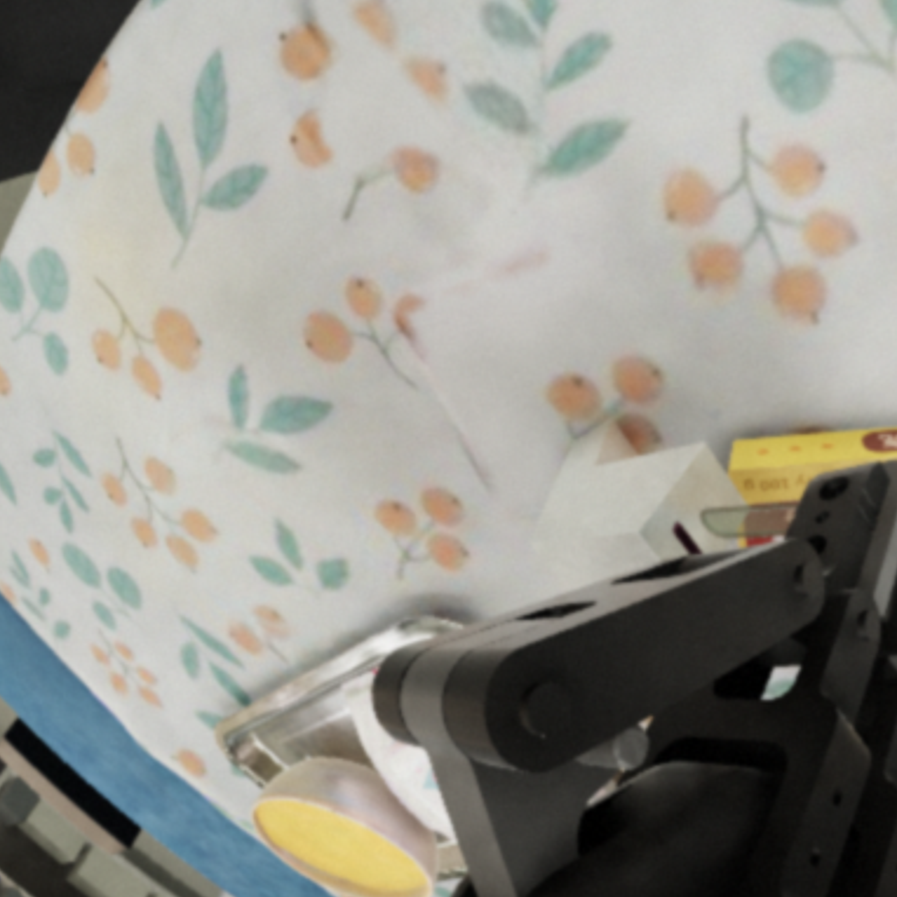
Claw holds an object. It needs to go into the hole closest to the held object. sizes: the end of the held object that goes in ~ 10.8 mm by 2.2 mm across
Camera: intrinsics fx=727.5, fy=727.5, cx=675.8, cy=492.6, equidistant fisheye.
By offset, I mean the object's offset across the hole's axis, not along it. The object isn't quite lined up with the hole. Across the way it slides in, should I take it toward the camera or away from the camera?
toward

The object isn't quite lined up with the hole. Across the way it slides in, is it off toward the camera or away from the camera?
away

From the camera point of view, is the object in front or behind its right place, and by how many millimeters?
Behind, 5.8 mm

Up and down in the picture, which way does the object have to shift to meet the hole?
Down

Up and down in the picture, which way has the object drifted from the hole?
Up

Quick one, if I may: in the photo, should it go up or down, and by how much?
Down, 4.8 mm
